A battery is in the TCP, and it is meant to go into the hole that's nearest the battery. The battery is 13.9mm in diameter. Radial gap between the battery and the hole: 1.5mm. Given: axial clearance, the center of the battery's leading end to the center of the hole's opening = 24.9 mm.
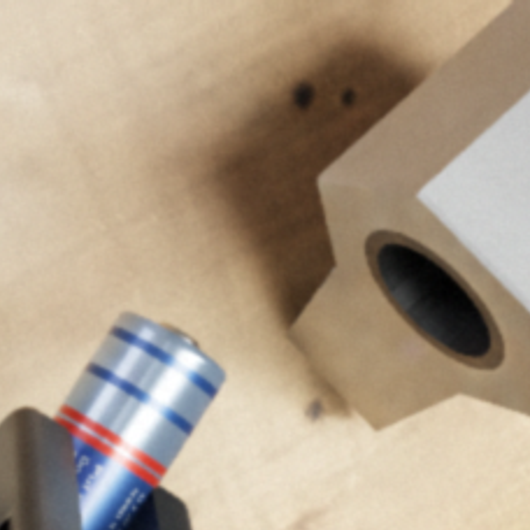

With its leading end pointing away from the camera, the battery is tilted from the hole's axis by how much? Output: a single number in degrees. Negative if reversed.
-8
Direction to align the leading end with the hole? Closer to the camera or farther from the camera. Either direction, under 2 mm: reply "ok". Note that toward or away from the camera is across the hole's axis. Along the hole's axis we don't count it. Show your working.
Leading end at (181, 332), hole at (432, 300)
Gap along the axis ≈ 24.9 mm
Pushed straight in, it lands at (345, 184)
Its miss has a component of 16.6 px closer to the camera
Scale that way ≈ 3.53 px/mm
Offset = 16.6 / 3.53 = 4.7 mm
So: farther
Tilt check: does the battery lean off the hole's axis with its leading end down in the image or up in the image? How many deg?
up, 15°
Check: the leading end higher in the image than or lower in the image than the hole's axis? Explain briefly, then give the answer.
Leading end at (181, 332), hole at (432, 300)
Gap along the axis ≈ 24.9 mm
Pushed straight in, it lands at (345, 184)
Its miss has a component of 144.6 px up in the image
Scale that way ≈ 8.96 px/mm
Offset = 144.6 / 8.96 = 16.1 mm
So: higher
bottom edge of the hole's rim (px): (484, 355)
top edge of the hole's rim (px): (381, 246)
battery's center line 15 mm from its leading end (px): (107, 448)
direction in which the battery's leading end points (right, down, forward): [0.53, -0.84, -0.05]
